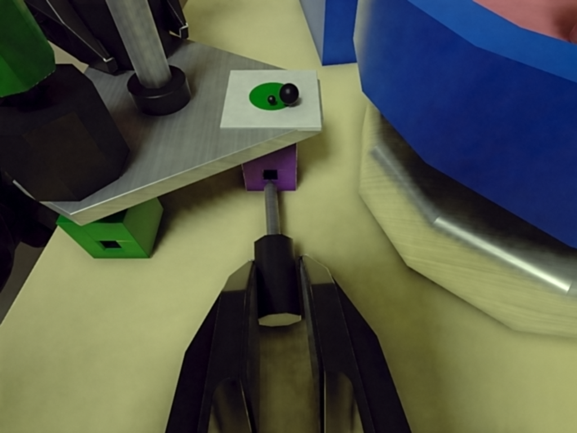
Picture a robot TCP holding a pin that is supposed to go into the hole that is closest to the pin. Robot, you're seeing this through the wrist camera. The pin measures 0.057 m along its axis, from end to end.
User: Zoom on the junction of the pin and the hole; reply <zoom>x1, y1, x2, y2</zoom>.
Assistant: <zoom>220, 160, 320, 260</zoom>
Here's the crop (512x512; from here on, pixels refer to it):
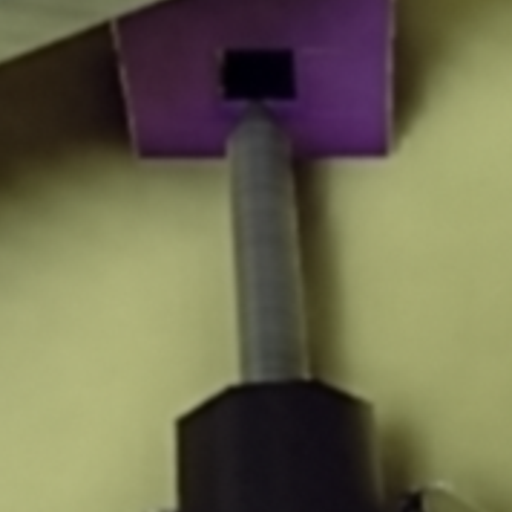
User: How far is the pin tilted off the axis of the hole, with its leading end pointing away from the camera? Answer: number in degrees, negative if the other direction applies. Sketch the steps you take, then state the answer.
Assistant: Leading end at [255, 105]
30 mm back along its center line: [277, 435]
If it were straight, that would be at [238, 429]
The difference has a component of 6.7 px farther from the camera
At about 7.12 px/mm, that's 6.7 / 7.12 = 0.9 mm
Its rear end leans asin(0.9 / 30) = 2° that way, so its leading end points closer to the camera
Answer: -2
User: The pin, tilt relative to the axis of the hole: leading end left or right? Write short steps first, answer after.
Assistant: Leading end at [255, 105]
30 mm back along its center line: [277, 435]
If it were straight, that would be at [238, 429]
The difference has a component of 39.2 px right
At about 14.13 px/mm, that's 39.2 / 14.13 = 2.8 mm
Its rear end leans asin(2.8 / 30) = 5° that way, so its leading end points left
Answer: left
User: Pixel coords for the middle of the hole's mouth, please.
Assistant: [256, 80]
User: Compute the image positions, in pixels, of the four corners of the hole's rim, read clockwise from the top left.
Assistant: [215, 54], [291, 53], [296, 106], [223, 107]
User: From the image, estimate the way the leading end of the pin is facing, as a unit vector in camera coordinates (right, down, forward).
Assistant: [-0.08, -0.84, 0.54]
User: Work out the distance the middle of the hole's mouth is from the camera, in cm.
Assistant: 13.6 cm
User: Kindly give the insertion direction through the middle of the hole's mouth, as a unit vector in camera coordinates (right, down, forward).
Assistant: [0.01, -0.82, 0.57]
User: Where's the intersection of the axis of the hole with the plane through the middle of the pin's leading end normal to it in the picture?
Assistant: [255, 107]
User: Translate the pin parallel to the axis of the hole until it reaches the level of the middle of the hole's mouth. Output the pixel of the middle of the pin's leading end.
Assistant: [257, 79]
